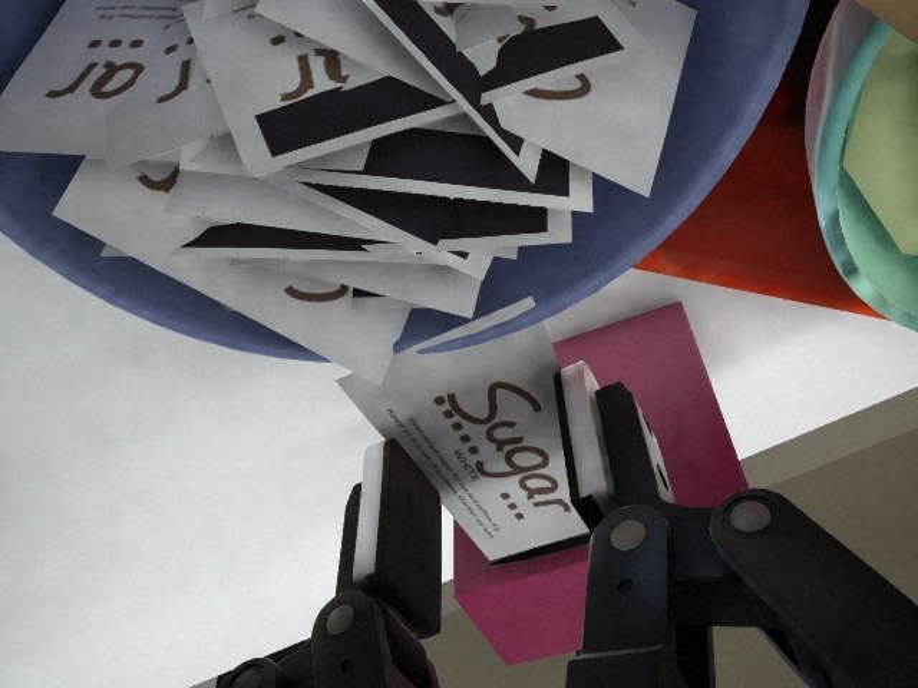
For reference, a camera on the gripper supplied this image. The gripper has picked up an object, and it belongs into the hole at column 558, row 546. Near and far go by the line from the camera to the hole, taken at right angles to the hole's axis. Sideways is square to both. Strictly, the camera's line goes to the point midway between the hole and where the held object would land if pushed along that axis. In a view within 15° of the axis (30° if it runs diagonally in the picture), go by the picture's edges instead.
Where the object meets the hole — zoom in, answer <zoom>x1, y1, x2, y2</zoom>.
<zoom>290, 268, 710, 688</zoom>
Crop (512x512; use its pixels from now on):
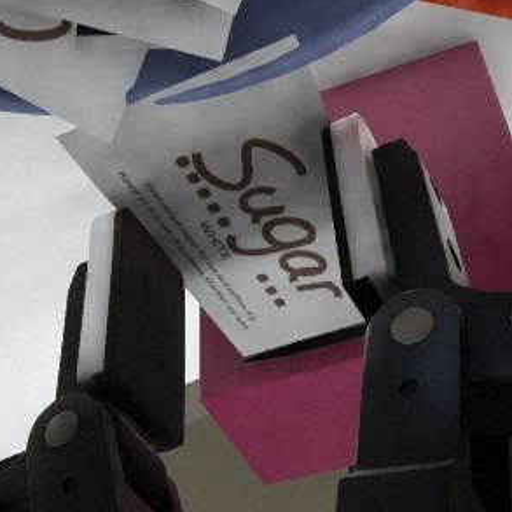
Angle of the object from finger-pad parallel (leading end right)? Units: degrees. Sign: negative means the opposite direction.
-2
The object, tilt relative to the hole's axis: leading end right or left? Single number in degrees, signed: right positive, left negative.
1
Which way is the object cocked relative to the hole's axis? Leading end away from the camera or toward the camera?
Toward
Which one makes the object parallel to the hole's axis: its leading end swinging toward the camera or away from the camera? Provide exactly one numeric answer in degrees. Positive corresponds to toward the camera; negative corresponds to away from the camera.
-4
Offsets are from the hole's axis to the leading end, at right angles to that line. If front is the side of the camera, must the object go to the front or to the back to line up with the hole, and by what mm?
To the back, 6.8 mm.
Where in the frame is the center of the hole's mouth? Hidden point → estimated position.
[327, 339]
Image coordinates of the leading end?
[323, 333]
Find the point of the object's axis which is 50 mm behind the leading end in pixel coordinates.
[209, 149]
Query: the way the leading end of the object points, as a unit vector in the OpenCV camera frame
[0.44, 0.73, 0.53]
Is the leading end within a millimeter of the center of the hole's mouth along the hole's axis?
No
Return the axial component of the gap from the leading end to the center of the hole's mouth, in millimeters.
10.8 mm
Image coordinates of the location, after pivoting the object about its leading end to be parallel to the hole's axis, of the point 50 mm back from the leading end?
[220, 159]
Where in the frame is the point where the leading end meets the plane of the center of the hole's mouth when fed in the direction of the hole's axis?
[341, 363]
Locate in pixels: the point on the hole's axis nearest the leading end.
[309, 308]
